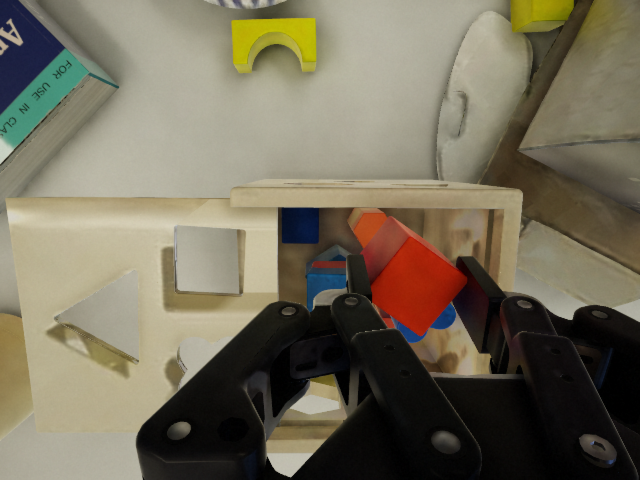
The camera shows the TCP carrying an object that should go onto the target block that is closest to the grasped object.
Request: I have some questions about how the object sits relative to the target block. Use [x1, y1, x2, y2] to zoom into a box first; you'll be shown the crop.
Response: [320, 190, 450, 320]
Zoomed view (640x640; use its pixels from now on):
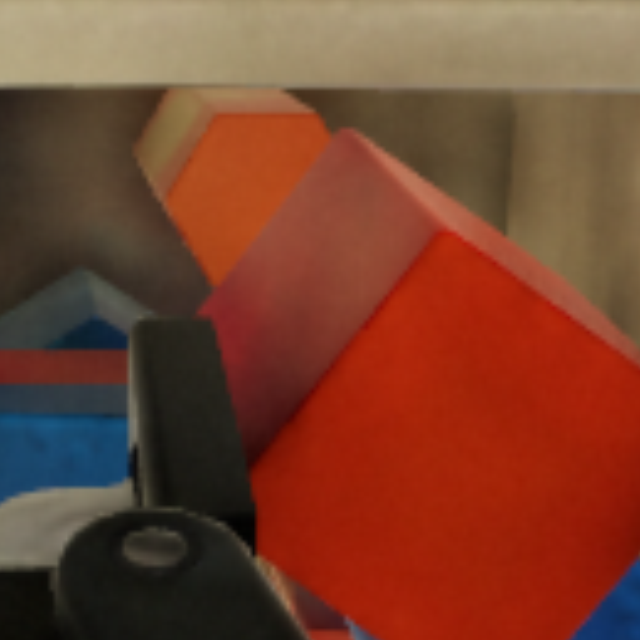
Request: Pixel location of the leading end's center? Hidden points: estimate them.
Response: x=367, y=310
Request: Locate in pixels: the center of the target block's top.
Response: x=265, y=201
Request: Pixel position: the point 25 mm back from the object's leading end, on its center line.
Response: x=408, y=370
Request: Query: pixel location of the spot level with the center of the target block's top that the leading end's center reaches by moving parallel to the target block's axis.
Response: x=272, y=210
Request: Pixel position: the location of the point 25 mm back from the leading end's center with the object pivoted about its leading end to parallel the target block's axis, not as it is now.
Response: x=420, y=366
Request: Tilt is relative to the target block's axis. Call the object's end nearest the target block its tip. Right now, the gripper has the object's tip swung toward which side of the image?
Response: Right
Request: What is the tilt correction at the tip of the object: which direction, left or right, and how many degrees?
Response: Left, 3°
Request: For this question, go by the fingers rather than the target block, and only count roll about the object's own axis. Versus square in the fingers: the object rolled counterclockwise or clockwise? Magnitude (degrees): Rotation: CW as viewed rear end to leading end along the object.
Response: 35° clockwise
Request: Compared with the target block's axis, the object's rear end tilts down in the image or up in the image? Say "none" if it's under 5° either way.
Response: none
